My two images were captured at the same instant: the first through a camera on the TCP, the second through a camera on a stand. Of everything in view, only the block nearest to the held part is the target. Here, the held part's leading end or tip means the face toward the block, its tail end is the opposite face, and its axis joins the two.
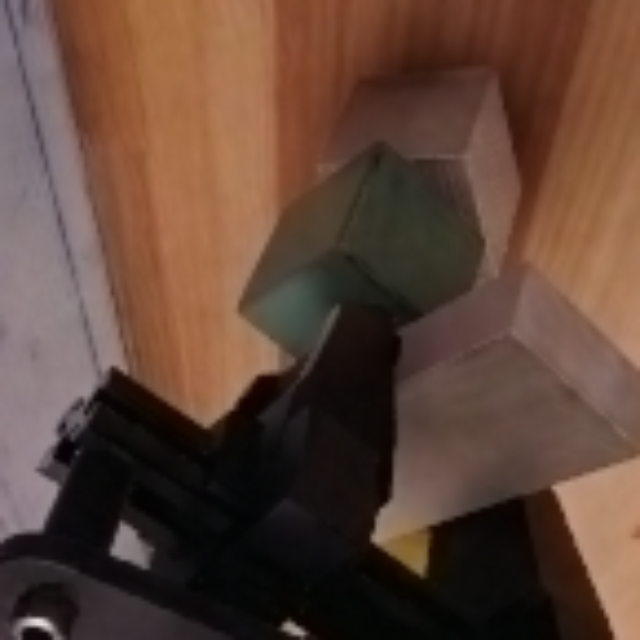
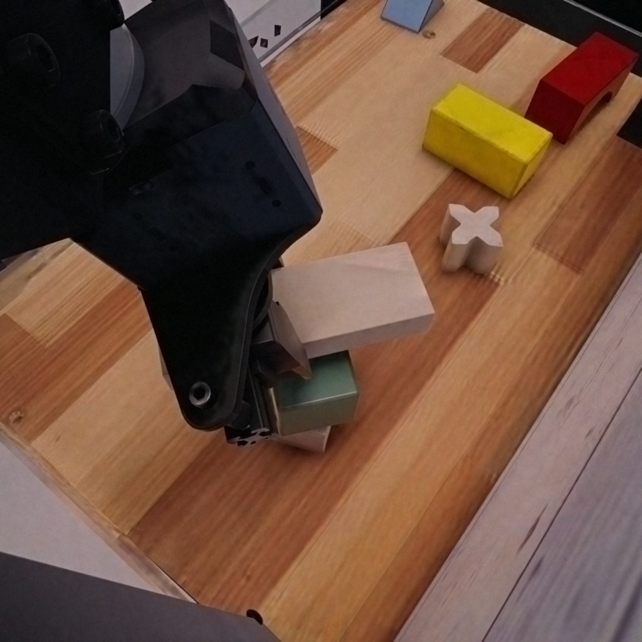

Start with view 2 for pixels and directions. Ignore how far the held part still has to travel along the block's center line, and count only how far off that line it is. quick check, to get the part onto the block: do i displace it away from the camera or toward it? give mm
toward the camera, 11.8 mm
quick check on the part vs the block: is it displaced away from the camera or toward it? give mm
away from the camera, 11.8 mm
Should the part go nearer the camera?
Yes
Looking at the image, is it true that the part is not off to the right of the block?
Yes
